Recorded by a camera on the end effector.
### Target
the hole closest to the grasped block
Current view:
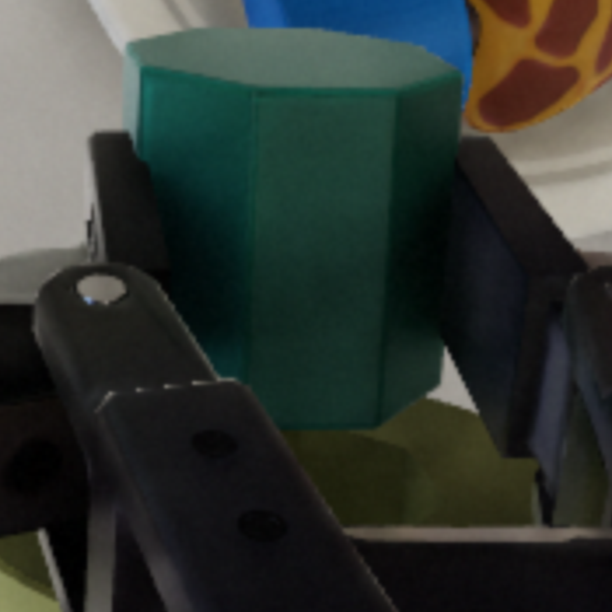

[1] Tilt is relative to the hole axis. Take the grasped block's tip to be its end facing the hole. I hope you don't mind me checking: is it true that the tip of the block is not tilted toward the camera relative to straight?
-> Yes
